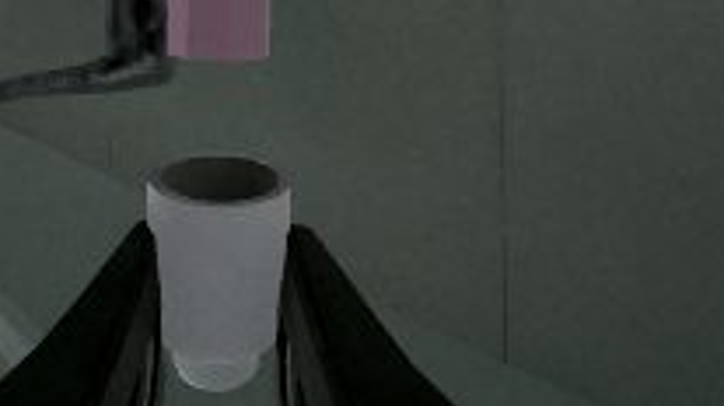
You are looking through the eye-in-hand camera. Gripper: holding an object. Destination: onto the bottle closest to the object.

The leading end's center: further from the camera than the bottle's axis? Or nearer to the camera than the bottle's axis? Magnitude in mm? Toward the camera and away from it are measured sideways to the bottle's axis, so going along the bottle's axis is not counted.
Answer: Hard to tell from this view: probably between 18.0 mm nearer and 0.0 mm. I'd look again from closer, or from another side.
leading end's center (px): [219, 176]
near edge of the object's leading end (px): [219, 207]
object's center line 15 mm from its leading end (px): [217, 268]
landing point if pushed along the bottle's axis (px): [221, 57]

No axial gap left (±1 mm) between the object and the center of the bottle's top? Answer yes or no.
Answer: no

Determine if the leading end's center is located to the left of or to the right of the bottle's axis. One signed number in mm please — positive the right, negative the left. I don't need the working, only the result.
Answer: 0.4
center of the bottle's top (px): [219, 53]
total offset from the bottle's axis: 4.6 mm
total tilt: 1°
